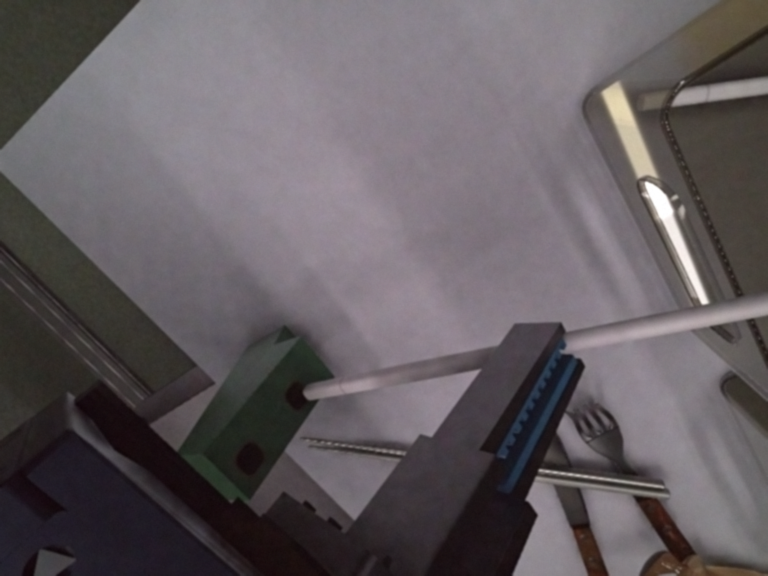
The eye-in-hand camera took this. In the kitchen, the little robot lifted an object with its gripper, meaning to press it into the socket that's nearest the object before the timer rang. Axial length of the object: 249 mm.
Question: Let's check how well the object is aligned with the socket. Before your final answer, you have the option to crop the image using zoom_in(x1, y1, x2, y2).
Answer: zoom_in(250, 340, 350, 440)
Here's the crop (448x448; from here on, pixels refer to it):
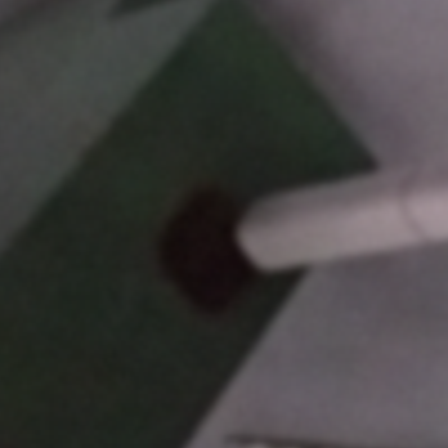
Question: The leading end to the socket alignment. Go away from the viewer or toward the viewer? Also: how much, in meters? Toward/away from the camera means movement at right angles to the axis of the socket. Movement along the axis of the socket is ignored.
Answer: 0.0042 m toward
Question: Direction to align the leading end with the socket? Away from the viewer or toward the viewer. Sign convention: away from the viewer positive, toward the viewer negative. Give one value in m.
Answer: -0.0042
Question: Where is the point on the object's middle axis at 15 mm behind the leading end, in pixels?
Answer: [354, 216]
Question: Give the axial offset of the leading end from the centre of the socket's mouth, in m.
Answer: 0.0038
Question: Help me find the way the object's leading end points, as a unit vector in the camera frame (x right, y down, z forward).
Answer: [-0.75, 0.27, 0.60]
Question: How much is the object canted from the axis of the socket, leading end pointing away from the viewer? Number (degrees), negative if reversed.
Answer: -2
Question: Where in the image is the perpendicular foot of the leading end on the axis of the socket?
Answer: [232, 246]
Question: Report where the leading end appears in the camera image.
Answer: [261, 234]
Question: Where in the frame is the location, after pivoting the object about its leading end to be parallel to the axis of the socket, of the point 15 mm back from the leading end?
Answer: [349, 217]
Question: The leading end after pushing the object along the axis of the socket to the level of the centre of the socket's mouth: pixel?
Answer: [240, 238]
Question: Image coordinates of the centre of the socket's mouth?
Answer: [211, 250]
